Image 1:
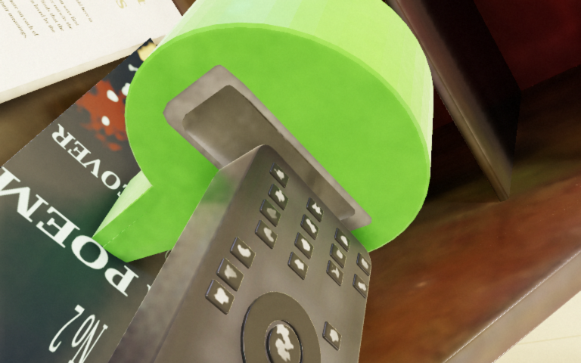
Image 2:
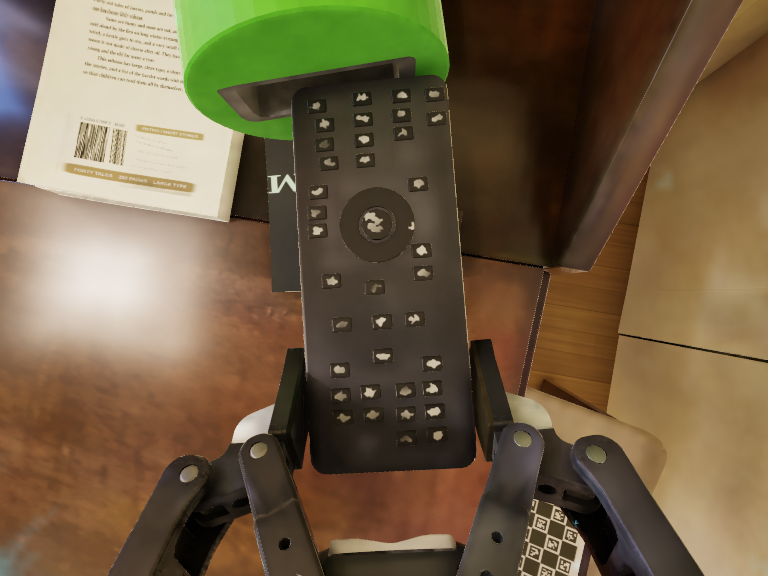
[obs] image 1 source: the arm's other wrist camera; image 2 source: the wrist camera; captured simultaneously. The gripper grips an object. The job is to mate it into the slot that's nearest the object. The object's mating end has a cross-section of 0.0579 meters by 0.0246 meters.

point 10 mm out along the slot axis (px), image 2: (326,118)
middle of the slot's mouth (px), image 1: (269,169)
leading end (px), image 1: (297,211)
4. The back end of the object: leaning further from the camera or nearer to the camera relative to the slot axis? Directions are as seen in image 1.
nearer
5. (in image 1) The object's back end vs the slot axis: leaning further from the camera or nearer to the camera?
nearer
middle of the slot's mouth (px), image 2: (322,93)
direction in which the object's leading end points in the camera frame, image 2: [-0.07, -0.99, 0.07]
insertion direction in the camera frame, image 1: [0.23, -0.69, 0.68]
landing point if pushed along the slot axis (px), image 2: (369,88)
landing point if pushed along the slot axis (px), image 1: (299,206)
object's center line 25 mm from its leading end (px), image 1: (278,268)
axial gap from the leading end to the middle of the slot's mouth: 0.0024 m
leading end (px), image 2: (369,95)
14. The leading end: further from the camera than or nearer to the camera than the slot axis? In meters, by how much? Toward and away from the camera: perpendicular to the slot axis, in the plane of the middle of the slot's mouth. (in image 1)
further, 0.0126 m
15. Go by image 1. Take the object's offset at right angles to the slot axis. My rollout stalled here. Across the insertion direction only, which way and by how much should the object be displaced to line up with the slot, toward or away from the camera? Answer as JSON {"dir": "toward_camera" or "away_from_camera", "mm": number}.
{"dir": "toward_camera", "mm": 12.6}
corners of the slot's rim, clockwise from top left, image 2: (233,89), (398,62), (399,96), (258,118)
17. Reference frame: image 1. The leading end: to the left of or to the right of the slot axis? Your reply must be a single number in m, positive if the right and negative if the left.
0.0131
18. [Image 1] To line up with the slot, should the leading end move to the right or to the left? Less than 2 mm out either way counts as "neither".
left
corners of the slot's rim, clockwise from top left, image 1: (175,122), (231,81), (358,213), (299,235)
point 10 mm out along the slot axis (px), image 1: (261,191)
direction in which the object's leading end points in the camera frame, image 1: [0.23, -0.63, 0.74]
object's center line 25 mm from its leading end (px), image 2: (374,157)
